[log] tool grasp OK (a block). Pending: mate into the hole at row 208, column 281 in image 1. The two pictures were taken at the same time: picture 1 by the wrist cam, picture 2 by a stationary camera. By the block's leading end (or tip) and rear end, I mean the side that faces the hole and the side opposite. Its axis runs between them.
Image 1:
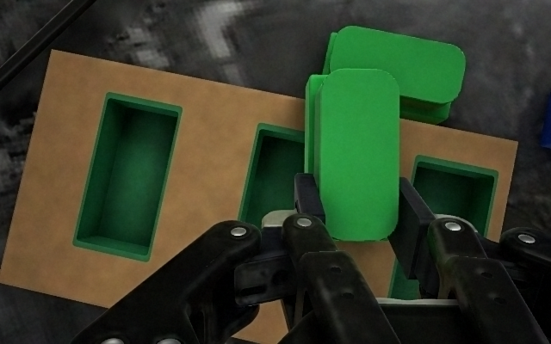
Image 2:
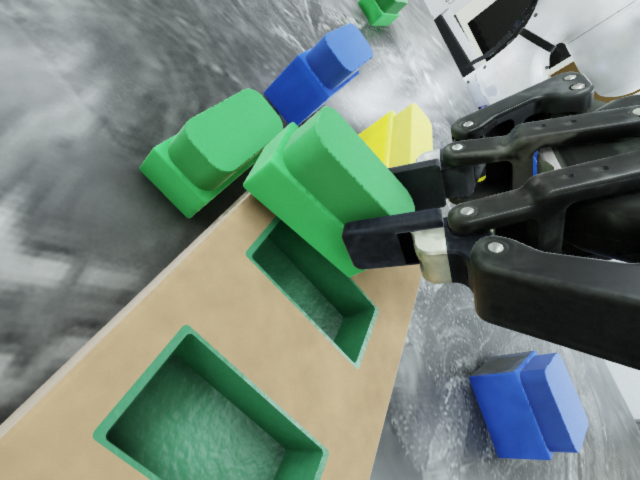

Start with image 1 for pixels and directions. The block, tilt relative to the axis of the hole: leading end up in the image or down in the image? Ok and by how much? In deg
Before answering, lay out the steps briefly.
Leading end at (341, 160)
30 mm back along its center line: (356, 155)
If it were straight, that would be at (349, 153)
The difference has a component of 1.9 px down in the image
At about 2.84 px/mm, that's 1.9 / 2.84 = 0.7 mm
Its rear end leans asin(0.7 / 30) = 1° that way, so its leading end points up in the image
=> Up, 1°
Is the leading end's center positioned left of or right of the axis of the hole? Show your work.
Leading end at (341, 160), hole at (281, 208)
Gap along the axis ≈ 4.0 mm
Pushed straight in, it lands at (341, 160)
Its miss has a component of 59.9 px right
Scale that way ≈ 2.35 px/mm
Offset = 59.9 / 2.35 = 25.5 mm
=> Right
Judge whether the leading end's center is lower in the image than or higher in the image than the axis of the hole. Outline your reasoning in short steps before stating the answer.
Leading end at (341, 160), hole at (281, 208)
Gap along the axis ≈ 4.0 mm
Pushed straight in, it lands at (341, 160)
Its miss has a component of 48.1 px up in the image
Scale that way ≈ 2.35 px/mm
Offset = 48.1 / 2.35 = 20.5 mm
=> Higher
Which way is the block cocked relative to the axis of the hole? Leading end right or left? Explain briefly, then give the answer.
Leading end at (341, 160)
30 mm back along its center line: (356, 155)
If it were straight, that would be at (349, 153)
The difference has a component of 6.6 px right
At about 2.87 px/mm, that's 6.6 / 2.87 = 2.3 mm
Its rear end leans asin(2.3 / 30) = 4° that way, so its leading end points left
=> Left
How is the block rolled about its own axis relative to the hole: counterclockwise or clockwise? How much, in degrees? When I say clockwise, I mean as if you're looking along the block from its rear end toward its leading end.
Counterclockwise, 11°
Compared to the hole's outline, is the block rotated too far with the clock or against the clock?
against
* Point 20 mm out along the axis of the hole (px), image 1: (279, 210)
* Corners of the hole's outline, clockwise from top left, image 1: (259, 128), (333, 143), (303, 291), (228, 274)
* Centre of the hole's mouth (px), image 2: (321, 285)
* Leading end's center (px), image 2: (308, 212)
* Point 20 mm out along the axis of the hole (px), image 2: (355, 271)
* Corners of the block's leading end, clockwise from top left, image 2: (266, 144), (357, 231), (349, 278), (241, 186)
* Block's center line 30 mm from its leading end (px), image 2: (360, 178)
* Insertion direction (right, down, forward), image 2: [-0.67, 0.36, 0.65]
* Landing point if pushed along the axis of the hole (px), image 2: (302, 216)
